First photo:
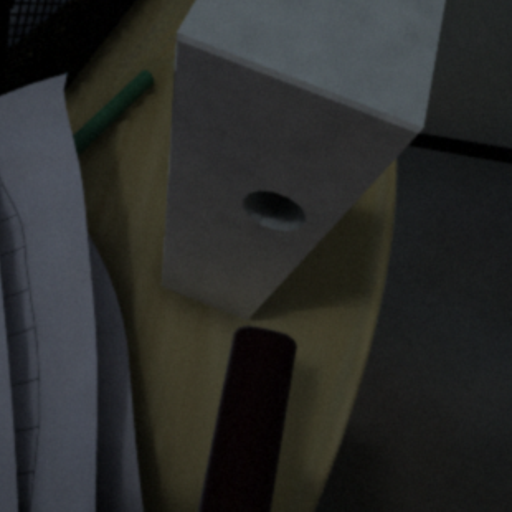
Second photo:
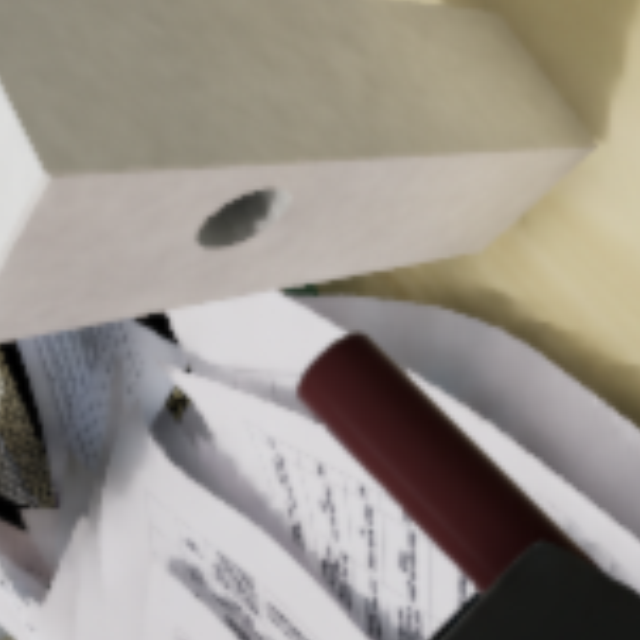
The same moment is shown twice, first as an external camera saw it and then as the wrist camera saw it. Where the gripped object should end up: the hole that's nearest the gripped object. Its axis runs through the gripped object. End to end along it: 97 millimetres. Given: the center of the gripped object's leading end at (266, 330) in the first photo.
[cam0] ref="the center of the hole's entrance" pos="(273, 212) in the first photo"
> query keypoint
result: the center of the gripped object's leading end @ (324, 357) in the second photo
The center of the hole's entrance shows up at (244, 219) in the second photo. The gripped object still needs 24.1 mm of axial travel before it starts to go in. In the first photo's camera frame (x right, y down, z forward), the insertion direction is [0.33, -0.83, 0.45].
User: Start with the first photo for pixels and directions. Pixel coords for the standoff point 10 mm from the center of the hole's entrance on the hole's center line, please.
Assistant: (259, 255)
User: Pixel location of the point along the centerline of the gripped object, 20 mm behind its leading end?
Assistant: (243, 463)
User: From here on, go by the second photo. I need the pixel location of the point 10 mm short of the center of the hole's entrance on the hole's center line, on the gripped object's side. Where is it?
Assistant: (278, 279)
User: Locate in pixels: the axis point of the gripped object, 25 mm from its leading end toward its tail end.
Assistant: (475, 513)
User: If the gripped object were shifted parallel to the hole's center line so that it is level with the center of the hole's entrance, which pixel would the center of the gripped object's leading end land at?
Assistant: (232, 200)
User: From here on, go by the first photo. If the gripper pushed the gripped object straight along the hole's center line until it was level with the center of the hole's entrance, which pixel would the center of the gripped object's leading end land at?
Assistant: (303, 209)
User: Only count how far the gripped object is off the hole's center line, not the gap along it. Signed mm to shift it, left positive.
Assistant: 5.3 mm
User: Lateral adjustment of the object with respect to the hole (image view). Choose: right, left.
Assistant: Left
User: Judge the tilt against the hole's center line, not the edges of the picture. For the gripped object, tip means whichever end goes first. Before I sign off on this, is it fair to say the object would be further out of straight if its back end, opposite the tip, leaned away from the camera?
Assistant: Yes
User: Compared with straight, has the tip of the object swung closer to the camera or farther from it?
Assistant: closer
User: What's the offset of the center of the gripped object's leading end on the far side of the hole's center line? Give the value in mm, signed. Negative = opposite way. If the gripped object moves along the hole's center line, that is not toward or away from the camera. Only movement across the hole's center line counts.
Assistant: -4.4
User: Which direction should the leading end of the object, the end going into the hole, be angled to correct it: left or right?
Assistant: right
